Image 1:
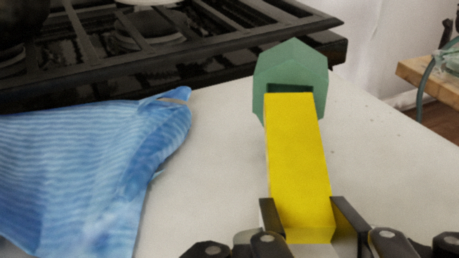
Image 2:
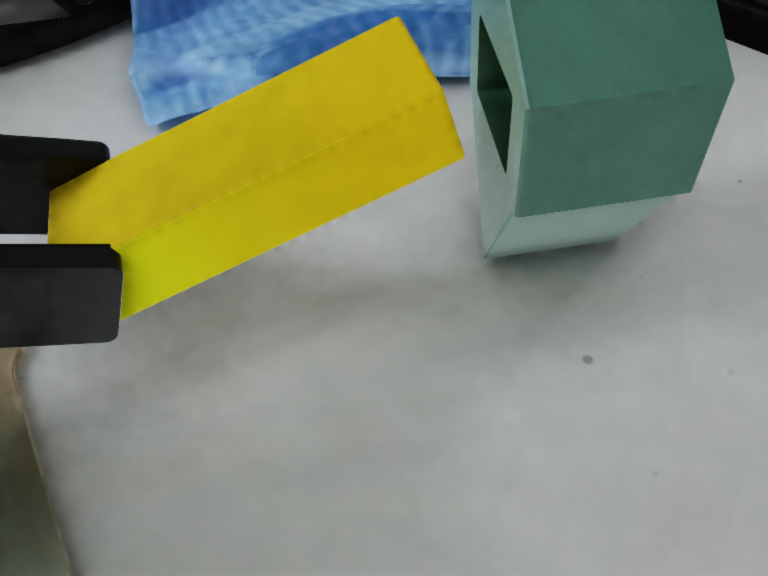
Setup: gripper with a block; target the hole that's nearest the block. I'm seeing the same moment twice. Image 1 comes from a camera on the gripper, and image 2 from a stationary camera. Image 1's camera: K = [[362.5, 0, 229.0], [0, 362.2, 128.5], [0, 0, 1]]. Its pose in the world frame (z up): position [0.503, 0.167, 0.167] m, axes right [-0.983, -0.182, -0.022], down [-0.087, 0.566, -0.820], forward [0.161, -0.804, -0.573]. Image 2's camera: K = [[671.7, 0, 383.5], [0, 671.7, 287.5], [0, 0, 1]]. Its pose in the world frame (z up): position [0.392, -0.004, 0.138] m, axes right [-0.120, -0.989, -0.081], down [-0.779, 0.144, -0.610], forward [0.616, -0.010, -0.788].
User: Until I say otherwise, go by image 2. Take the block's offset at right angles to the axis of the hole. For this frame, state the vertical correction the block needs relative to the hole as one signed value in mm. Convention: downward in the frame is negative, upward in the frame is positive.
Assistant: -3 mm

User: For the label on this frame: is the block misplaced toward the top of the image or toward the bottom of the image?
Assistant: Top

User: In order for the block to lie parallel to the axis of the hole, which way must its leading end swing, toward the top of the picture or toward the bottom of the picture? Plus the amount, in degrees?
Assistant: 17° down

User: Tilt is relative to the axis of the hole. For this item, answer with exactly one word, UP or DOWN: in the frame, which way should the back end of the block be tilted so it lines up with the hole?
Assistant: UP

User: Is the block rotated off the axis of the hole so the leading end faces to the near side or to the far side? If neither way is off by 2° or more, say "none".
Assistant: none

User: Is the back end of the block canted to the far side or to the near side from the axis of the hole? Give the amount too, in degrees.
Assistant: 1° to the far side

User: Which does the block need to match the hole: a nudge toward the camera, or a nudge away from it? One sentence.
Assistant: It needs a nudge away from the camera.

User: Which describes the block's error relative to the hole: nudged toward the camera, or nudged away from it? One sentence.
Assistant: It's nudged toward the camera.

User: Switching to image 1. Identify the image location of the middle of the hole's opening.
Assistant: [288, 98]

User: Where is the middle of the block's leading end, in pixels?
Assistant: [286, 103]

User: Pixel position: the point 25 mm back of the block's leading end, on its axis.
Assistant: [291, 135]

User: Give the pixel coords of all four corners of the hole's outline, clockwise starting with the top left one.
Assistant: [266, 82], [313, 86], [310, 112], [265, 109]

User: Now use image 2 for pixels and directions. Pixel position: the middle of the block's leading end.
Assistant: [432, 85]

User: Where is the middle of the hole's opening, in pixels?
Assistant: [492, 93]

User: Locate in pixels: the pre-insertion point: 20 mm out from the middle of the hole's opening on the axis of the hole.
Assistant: [396, 107]

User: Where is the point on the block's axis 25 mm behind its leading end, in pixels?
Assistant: [321, 139]

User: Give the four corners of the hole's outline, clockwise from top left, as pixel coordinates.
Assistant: [479, 12], [512, 96], [506, 176], [477, 91]

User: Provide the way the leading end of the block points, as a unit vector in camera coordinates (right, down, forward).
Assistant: [0.91, -0.42, -0.09]

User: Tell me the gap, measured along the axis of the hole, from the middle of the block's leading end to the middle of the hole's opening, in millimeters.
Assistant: 12

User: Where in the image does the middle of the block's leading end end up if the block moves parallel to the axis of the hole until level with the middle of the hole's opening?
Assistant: [492, 76]

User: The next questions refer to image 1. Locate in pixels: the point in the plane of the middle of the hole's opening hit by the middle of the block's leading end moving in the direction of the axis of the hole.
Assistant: [288, 93]

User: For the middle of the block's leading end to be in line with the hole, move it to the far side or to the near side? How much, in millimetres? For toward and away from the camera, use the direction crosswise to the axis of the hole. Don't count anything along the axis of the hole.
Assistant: 4 mm to the far side

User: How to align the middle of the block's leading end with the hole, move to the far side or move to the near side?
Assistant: Far side
